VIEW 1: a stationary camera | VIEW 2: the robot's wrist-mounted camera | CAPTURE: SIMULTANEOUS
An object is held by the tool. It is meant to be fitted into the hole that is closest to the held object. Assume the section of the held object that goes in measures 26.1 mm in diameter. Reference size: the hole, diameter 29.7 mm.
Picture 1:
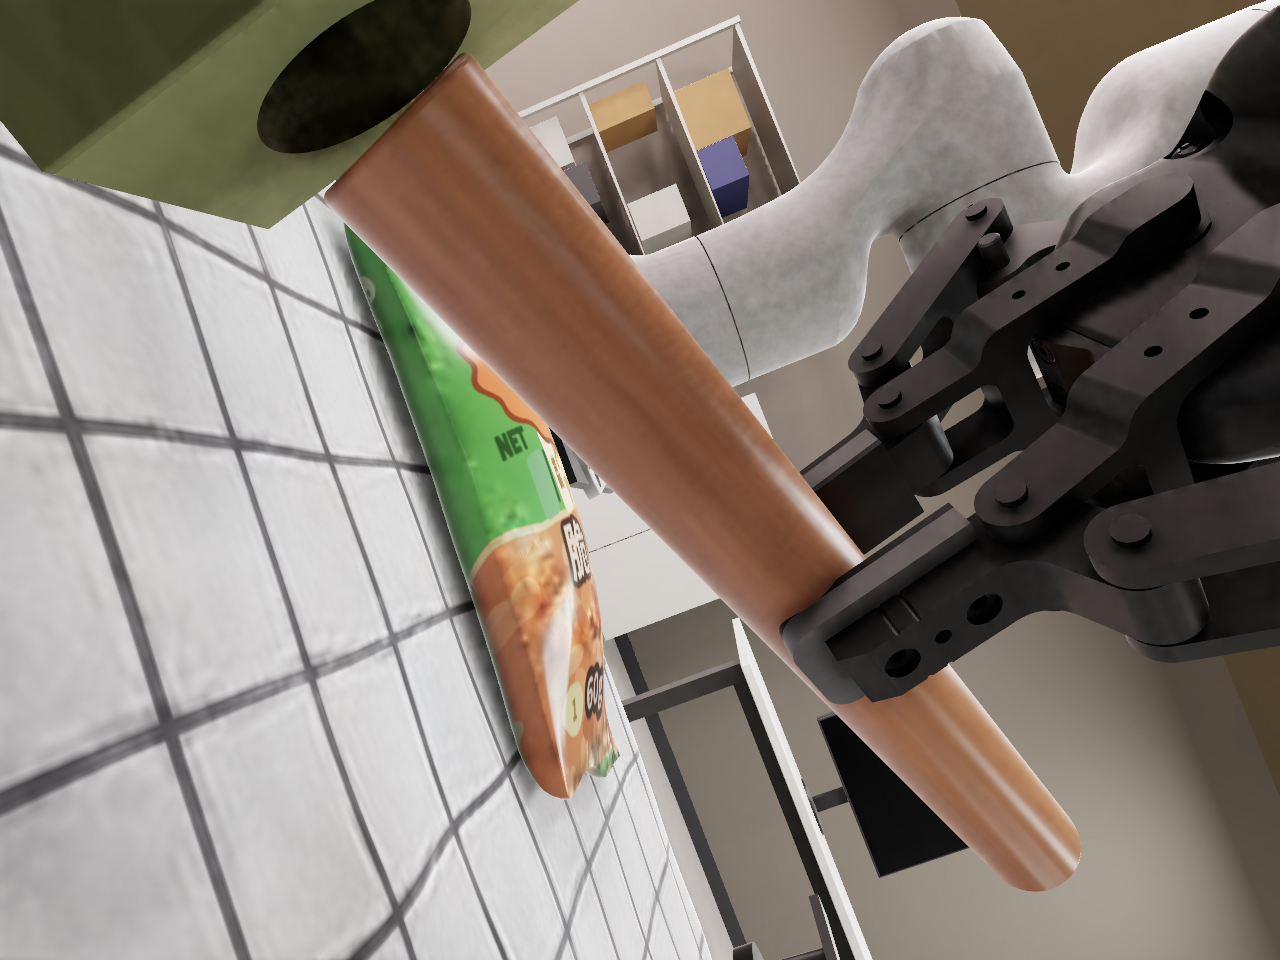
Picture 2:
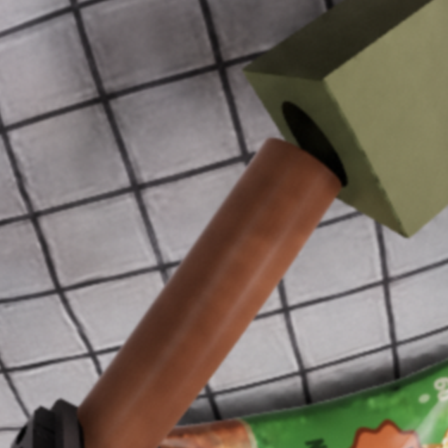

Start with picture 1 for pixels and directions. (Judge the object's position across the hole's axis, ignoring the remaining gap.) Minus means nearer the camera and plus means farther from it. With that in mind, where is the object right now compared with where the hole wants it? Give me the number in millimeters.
+3.1 mm

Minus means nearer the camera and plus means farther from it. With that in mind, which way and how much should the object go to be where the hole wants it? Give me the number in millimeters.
-3.1 mm

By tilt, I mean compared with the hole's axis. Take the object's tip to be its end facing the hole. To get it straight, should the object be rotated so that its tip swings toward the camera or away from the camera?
Away from the camera

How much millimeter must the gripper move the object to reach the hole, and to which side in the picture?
1.0 mm to the right

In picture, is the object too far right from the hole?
No

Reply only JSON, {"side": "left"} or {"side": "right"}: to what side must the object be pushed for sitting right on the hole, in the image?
{"side": "right"}

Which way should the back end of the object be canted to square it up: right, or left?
It should be canted left.

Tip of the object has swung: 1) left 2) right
1

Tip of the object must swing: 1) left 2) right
2
